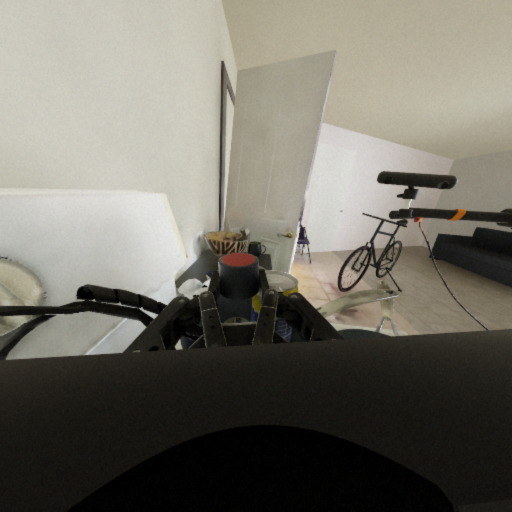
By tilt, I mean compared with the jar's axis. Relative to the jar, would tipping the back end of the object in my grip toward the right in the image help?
Yes
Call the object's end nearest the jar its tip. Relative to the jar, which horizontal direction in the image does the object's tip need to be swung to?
Left
